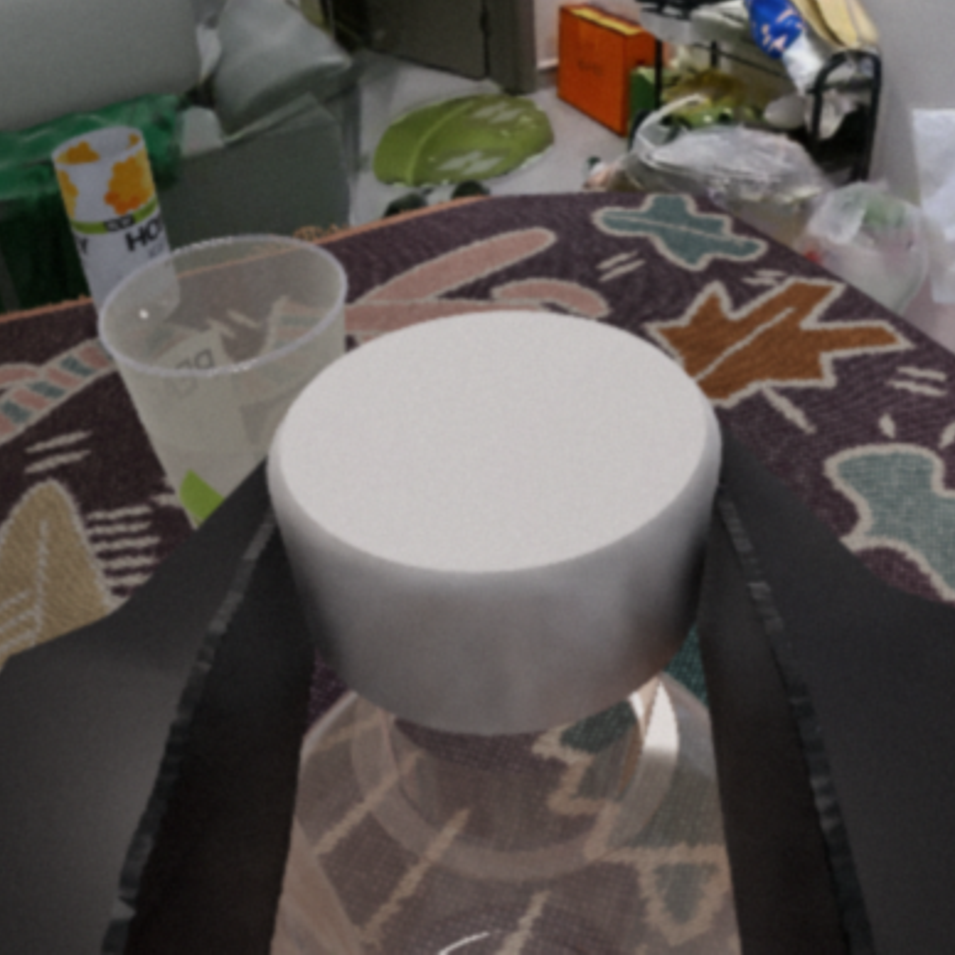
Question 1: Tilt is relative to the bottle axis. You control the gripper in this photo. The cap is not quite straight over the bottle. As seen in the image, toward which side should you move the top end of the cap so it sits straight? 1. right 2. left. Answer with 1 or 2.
1
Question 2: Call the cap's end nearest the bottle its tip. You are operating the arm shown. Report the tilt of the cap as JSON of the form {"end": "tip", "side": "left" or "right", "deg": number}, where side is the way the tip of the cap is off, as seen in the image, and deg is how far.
{"end": "tip", "side": "right", "deg": 2}
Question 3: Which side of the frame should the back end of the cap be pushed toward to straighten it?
Right
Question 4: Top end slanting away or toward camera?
away
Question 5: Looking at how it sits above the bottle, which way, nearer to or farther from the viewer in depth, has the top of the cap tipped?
Away from the viewer
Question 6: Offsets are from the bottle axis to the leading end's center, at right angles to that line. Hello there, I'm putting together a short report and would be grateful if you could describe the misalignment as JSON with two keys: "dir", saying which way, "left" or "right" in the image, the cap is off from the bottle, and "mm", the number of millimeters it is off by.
{"dir": "left", "mm": 1.4}
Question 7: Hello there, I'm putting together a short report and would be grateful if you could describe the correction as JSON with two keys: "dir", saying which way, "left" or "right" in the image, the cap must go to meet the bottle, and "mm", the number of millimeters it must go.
{"dir": "right", "mm": 1.4}
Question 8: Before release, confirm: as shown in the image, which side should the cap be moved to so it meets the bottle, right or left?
Right
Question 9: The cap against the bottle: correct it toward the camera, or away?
away
